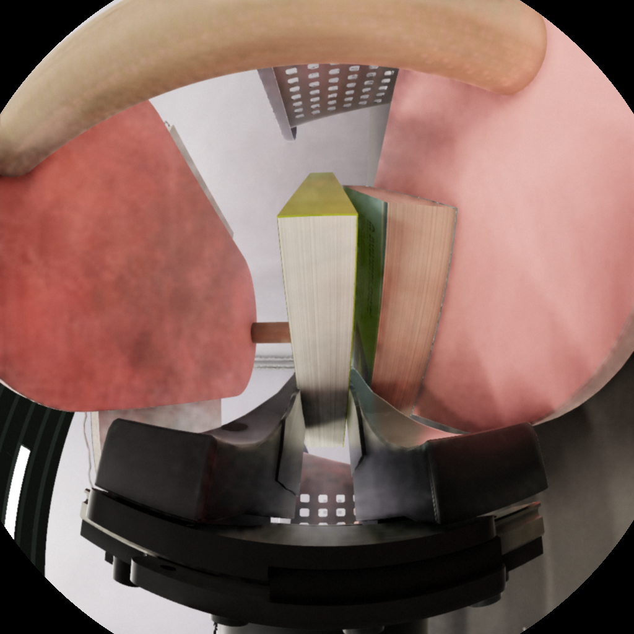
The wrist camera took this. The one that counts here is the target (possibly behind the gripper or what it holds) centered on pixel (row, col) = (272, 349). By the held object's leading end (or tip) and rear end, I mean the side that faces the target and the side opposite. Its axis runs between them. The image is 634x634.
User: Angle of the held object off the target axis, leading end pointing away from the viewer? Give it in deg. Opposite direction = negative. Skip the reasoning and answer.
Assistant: -1
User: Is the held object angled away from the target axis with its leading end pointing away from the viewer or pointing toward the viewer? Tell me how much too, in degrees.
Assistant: Toward, 1°
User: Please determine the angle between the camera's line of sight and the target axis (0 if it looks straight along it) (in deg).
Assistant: 84°
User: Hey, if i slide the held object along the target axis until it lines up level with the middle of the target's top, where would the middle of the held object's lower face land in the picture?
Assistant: (350, 271)
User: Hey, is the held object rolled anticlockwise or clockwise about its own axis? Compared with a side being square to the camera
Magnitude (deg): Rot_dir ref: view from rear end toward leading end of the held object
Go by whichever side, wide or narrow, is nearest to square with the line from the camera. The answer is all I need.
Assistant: Clockwise, 25°
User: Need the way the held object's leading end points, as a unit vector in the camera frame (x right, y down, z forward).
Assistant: [1.00, -0.02, -0.04]
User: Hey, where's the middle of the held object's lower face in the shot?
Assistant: (338, 271)
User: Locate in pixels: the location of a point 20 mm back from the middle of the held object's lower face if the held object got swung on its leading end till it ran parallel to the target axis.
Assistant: (310, 272)
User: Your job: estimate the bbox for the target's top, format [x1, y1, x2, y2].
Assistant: [339, 184, 384, 440]
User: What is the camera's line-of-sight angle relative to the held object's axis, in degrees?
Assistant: 87°
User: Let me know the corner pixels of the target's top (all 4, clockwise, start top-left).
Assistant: (339, 184), (384, 201), (360, 440), (339, 291)
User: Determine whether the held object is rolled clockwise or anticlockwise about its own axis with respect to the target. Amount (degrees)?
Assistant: Clockwise, 5°
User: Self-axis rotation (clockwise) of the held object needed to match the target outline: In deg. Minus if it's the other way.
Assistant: -5
